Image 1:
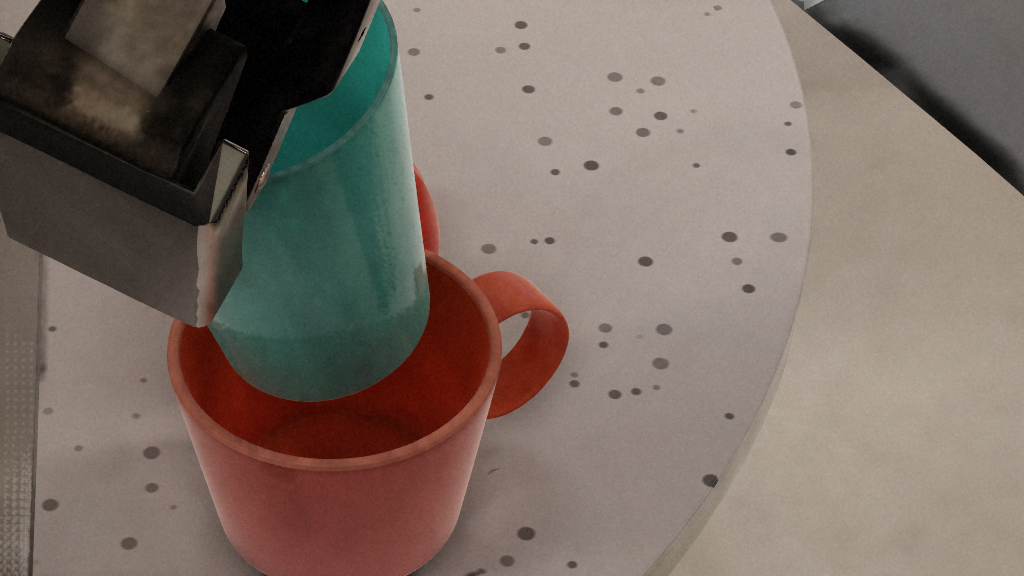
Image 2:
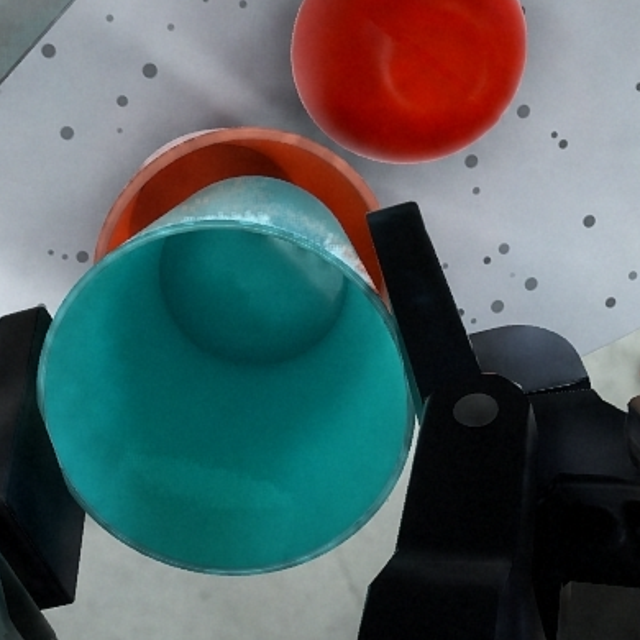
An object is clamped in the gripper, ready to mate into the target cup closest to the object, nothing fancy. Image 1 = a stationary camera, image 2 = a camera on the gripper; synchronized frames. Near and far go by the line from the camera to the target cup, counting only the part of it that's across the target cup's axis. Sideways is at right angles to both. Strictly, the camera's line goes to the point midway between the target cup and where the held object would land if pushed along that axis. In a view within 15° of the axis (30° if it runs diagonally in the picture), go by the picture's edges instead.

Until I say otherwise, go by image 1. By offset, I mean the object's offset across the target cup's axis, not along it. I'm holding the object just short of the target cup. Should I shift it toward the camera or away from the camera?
I should shift it toward the camera.

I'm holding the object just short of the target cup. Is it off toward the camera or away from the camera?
It's off away from the camera.

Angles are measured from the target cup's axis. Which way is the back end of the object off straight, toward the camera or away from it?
Toward the camera, by 8°.

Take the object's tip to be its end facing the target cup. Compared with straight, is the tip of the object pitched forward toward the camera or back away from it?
The tip is pitched back away from the camera.

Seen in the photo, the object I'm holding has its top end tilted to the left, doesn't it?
Yes

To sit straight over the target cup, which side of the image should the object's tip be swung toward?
Left

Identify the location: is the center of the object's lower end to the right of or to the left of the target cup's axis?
left
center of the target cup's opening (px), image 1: (334, 342)
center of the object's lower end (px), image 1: (326, 317)
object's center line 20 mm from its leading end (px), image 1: (301, 246)
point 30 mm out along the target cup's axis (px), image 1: (330, 214)
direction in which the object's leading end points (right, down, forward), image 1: [0.14, 0.60, 0.79]
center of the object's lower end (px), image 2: (253, 272)
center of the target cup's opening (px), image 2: (246, 280)
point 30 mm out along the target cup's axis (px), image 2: (276, 333)
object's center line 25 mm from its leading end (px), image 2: (245, 312)
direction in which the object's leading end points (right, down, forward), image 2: [0.09, -0.25, 0.96]
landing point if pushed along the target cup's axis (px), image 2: (250, 266)
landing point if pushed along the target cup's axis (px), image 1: (326, 333)
